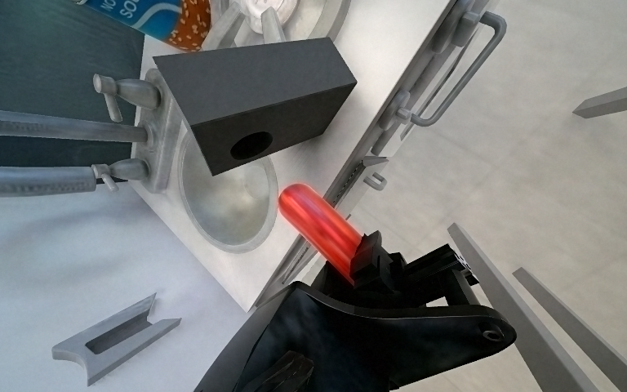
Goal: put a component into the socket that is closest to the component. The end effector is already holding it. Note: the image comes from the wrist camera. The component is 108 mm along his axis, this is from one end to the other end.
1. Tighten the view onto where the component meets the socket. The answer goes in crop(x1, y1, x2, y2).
crop(160, 60, 400, 300)
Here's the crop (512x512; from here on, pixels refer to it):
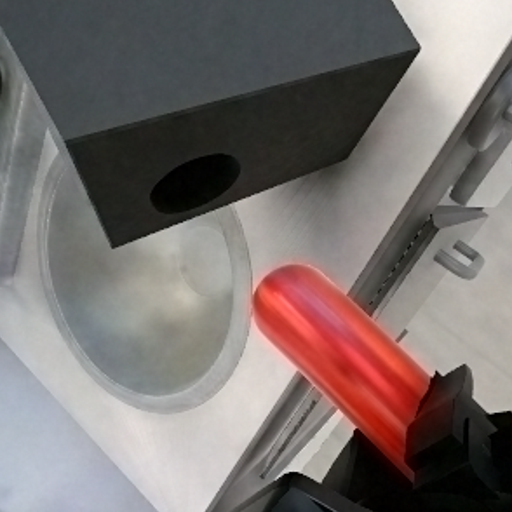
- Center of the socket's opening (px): [197, 185]
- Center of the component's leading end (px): [265, 277]
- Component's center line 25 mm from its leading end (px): [324, 335]
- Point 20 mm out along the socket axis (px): [232, 247]
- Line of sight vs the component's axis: 81°
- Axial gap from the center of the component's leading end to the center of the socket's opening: 29 mm
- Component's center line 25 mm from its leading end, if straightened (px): [306, 349]
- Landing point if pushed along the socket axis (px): [218, 194]

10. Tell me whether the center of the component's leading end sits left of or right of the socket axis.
Right

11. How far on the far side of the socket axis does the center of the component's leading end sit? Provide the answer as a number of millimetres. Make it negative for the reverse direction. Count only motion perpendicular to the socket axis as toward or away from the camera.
+12

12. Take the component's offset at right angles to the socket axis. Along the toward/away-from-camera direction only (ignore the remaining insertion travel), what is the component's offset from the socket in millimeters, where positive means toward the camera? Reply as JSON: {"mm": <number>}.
{"mm": -12}

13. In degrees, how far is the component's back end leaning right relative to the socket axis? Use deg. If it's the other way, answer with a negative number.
+15
